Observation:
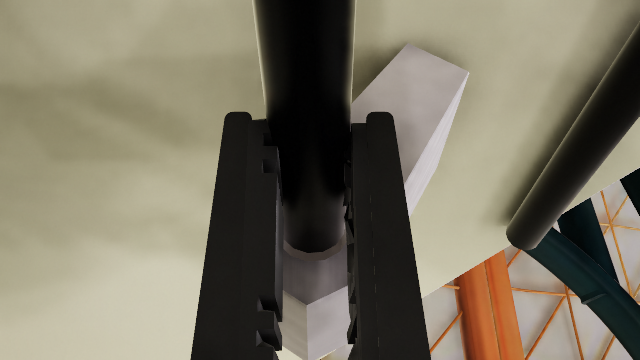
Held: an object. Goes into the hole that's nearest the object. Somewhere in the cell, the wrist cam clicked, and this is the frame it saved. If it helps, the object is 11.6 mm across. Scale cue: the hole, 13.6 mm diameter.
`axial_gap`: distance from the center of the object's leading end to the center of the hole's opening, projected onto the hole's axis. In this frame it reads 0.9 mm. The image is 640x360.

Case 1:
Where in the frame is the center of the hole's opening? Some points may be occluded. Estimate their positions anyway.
(312, 225)
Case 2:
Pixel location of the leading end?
(312, 224)
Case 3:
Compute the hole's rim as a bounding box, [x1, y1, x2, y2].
[274, 192, 350, 261]
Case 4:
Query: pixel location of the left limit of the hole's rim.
(273, 225)
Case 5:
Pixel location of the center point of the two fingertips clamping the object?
(309, 145)
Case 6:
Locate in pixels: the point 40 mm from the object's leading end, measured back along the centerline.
(306, 45)
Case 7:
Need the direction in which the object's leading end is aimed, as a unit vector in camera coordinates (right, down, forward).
[0.01, 0.60, 0.80]
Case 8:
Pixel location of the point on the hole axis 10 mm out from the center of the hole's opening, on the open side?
(312, 198)
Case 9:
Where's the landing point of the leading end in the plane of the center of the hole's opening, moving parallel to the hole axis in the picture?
(312, 226)
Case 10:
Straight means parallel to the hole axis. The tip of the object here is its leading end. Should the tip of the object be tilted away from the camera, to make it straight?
Yes
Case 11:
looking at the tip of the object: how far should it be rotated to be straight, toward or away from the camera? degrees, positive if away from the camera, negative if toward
+6°
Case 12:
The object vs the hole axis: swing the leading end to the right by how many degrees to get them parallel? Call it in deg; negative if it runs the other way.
-1
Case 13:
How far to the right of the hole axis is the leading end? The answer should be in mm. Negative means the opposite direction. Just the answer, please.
0.0
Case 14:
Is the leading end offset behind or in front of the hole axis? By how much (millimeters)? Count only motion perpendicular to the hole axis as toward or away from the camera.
in front, 0.1 mm
